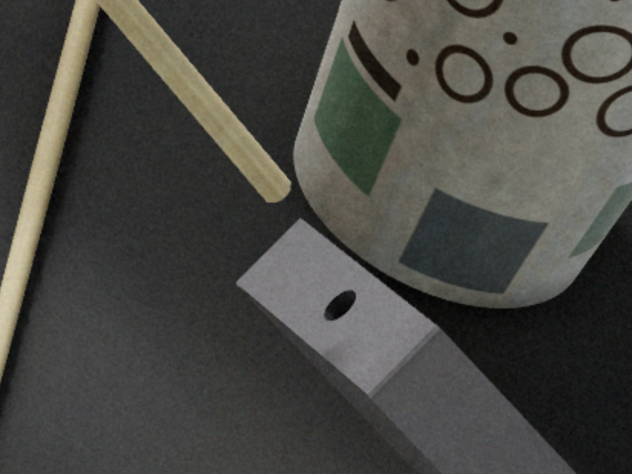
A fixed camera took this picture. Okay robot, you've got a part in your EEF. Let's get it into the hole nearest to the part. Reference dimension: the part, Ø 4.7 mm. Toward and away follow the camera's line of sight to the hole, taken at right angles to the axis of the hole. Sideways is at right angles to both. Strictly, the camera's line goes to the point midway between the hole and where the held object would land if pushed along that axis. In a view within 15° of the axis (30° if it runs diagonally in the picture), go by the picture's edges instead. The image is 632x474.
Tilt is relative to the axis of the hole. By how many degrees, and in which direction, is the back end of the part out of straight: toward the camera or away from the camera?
3°, toward the camera
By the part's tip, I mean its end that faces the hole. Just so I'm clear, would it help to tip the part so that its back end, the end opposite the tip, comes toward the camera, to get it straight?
No
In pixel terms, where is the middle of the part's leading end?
(280, 193)
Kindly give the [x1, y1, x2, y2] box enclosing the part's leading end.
[267, 181, 293, 205]
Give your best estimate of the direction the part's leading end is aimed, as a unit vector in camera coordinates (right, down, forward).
[0.55, 0.65, 0.53]
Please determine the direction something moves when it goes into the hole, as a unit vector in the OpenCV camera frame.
[0.60, 0.63, 0.49]
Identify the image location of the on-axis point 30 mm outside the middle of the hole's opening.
(218, 177)
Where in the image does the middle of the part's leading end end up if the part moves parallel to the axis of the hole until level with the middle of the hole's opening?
(364, 283)
